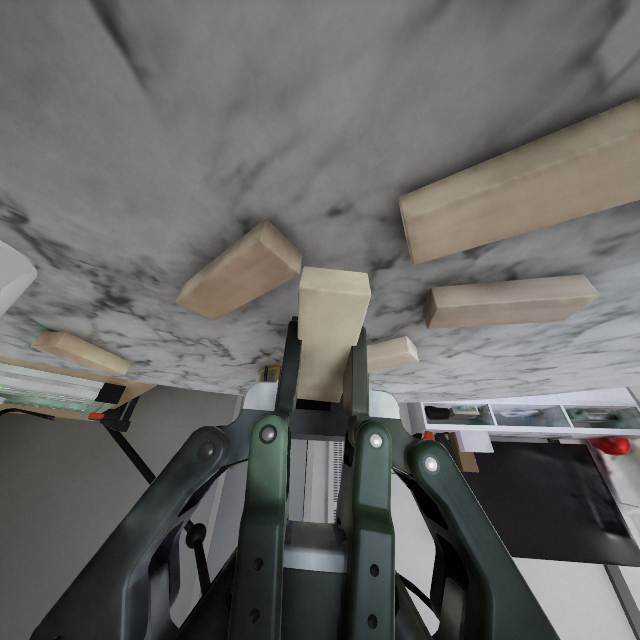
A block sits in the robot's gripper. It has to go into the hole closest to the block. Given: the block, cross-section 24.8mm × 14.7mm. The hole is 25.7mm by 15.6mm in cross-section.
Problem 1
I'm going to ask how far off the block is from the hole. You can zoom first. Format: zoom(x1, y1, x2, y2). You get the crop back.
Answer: zoom(240, 260, 450, 470)
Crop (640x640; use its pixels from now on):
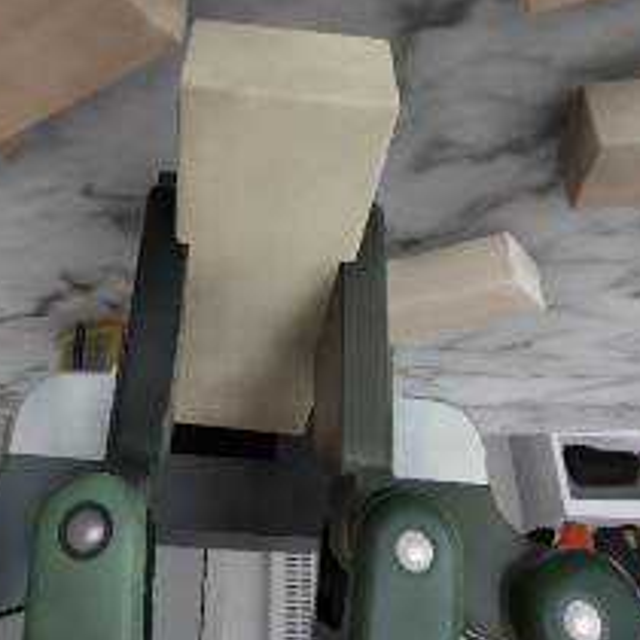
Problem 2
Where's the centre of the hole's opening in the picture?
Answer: x=227, y=415
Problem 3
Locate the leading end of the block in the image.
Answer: x=239, y=394
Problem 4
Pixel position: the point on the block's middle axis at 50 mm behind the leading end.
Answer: x=267, y=211
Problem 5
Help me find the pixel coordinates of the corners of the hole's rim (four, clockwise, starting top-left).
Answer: x=167, y=372, x=291, y=380, x=291, y=461, x=158, y=453
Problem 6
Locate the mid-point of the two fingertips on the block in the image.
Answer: x=262, y=215
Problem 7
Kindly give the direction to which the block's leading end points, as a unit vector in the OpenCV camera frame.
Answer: [-0.08, 0.74, 0.67]
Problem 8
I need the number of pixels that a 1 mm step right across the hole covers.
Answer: 5.0
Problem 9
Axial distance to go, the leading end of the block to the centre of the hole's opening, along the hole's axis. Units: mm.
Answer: Unclear from nearly end-on: about 2 to 17 mm. A look from the side would settle it.
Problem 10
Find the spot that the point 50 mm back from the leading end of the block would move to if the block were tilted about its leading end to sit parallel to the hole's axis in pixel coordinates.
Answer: x=258, y=294
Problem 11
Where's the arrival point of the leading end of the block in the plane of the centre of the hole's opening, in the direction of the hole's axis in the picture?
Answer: x=238, y=403
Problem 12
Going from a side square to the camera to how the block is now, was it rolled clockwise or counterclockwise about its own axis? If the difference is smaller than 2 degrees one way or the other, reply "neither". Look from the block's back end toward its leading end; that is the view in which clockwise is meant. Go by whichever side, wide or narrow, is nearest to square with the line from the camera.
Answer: counterclockwise
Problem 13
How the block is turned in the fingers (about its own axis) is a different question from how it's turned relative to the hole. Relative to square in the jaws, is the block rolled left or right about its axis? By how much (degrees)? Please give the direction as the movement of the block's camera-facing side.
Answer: left, 1.7 degrees
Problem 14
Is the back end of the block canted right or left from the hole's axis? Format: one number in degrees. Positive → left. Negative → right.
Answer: -1.9
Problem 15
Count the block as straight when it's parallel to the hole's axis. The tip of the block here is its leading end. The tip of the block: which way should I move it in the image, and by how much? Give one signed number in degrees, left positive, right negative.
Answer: -1.9°
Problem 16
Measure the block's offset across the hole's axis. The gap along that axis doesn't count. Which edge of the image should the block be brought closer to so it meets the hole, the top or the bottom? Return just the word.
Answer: bottom
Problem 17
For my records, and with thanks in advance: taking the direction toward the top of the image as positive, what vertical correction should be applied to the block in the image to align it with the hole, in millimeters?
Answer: -2.5 mm
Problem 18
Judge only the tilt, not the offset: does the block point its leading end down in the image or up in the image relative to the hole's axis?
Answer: down
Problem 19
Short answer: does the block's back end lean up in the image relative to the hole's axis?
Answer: yes
